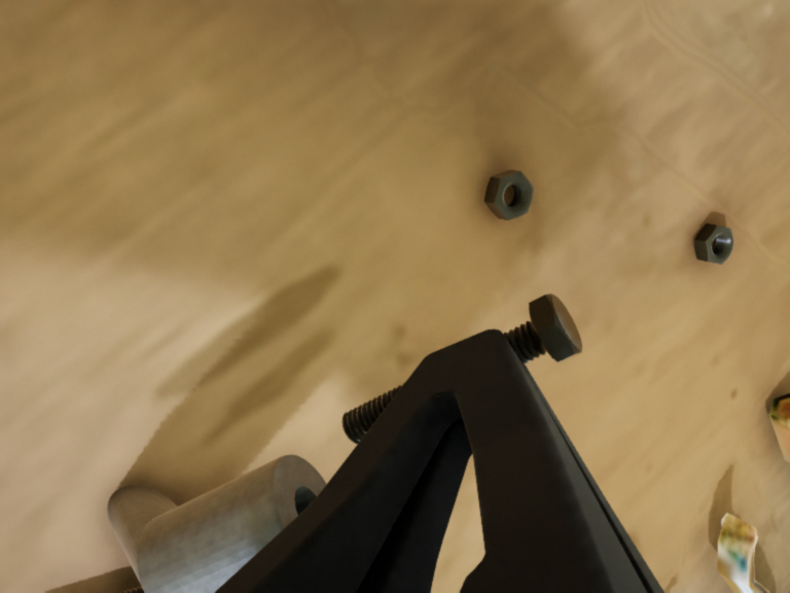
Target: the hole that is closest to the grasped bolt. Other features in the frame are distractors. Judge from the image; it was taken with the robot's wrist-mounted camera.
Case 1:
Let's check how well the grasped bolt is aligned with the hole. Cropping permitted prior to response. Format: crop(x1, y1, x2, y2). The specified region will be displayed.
crop(160, 330, 410, 580)
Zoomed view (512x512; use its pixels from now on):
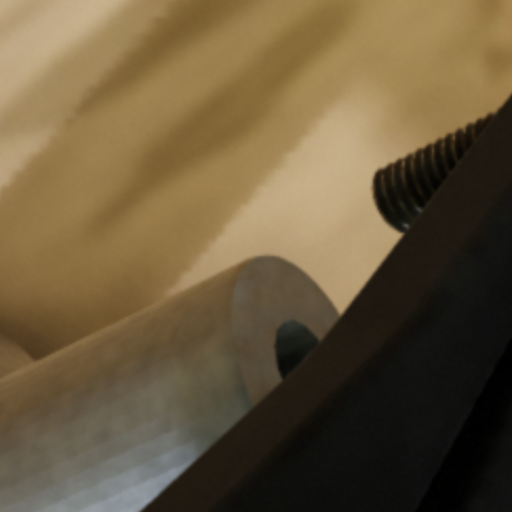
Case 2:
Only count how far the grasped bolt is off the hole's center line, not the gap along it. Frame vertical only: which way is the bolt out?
Toward the top
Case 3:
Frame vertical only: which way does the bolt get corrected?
Toward the bottom
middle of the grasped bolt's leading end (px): [390, 202]
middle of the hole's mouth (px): [307, 371]
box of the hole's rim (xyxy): [274, 320, 338, 423]
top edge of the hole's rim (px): [284, 320]
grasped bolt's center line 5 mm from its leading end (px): [439, 178]
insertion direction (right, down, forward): [-0.85, 0.45, 0.29]
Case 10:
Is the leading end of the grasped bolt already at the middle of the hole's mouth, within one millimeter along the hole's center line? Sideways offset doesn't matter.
no
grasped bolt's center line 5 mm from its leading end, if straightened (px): [441, 178]
